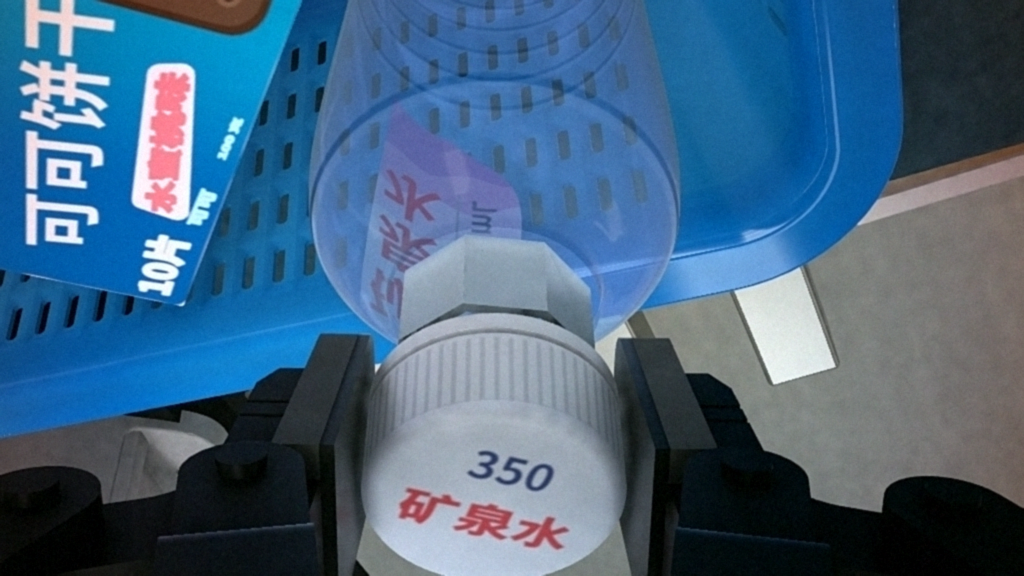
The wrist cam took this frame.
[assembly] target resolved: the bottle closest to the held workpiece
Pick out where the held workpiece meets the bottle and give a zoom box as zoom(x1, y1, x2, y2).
zoom(250, 136, 690, 576)
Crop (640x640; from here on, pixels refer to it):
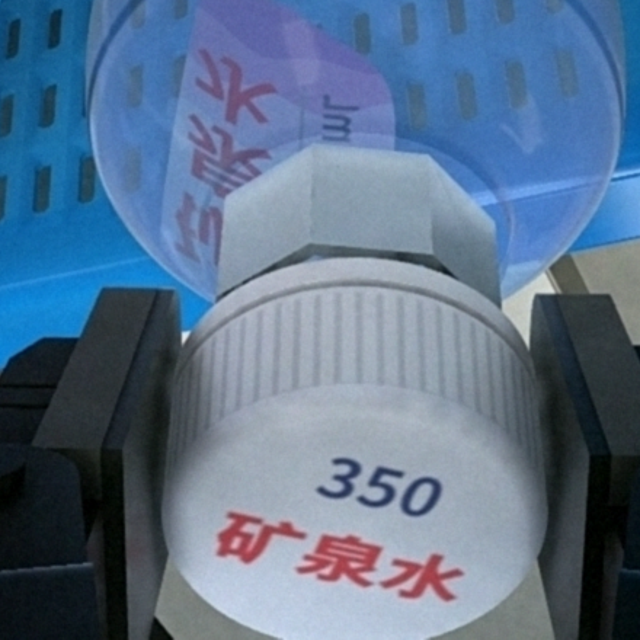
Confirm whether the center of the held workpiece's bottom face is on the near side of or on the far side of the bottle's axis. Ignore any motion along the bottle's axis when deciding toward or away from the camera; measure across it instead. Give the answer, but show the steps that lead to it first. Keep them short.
Leading end at (354, 392), bottle at (354, 350)
Gap along the axis ≈ 2.2 mm
Pushed straight on, it lands at (355, 374)
Its miss has a component of 24.5 px to the far side
Scale that way ≈ 7.41 px/mm
Offset = 24.5 / 7.41 = 3.3 mm
So: Far side
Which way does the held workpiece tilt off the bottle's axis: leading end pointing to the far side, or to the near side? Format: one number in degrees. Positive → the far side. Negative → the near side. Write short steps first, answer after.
Leading end at (354, 392)
10 mm back along its center line: (355, 474)
If it were straight, that would be at (354, 479)
The difference has a component of 4.4 px to the near side
At about 7.29 px/mm, that's 4.4 / 7.29 = 0.6 mm
Its tail end leans asin(0.6 / 10) = 3° that way, so its leading end points to the far side
So: 3
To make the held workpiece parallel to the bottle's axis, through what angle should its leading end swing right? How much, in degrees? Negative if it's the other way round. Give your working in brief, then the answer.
Leading end at (354, 392)
10 mm back along its center line: (355, 474)
If it were straight, that would be at (354, 479)
The difference has a component of 0.4 px right
At about 11.54 px/mm, that's 0.4 / 11.54 = 0.0 mm
Its tail end leans asin(0.0 / 10) = 0° that way
So: 0
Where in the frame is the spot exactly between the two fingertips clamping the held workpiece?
(354, 414)
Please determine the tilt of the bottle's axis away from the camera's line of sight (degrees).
47
